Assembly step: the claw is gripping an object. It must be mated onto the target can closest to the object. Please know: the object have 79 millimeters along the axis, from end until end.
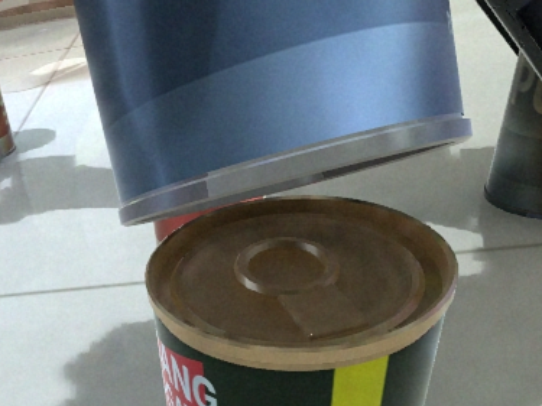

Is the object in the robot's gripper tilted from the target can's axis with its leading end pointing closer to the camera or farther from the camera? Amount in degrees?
closer, 26°
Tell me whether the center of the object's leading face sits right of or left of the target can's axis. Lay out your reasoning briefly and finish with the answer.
Leading end at (280, 188), target can at (290, 258)
Gap along the axis ≈ 14.1 mm
Pushed straight on, it lands at (279, 262)
Its miss has a component of 10.7 px left
Scale that way ≈ 5.85 px/mm
Offset = 10.7 / 5.85 = 1.8 mm
So: left
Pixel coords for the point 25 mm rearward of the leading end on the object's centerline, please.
(251, 28)
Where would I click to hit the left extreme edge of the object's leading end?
(126, 227)
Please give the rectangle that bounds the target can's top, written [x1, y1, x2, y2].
[144, 194, 456, 351]
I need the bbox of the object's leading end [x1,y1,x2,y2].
[121, 138, 473, 227]
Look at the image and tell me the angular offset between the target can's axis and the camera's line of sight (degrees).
59°
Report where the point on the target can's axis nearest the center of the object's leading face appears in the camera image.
(292, 183)
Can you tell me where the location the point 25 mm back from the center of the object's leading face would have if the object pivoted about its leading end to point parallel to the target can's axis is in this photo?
(283, 17)
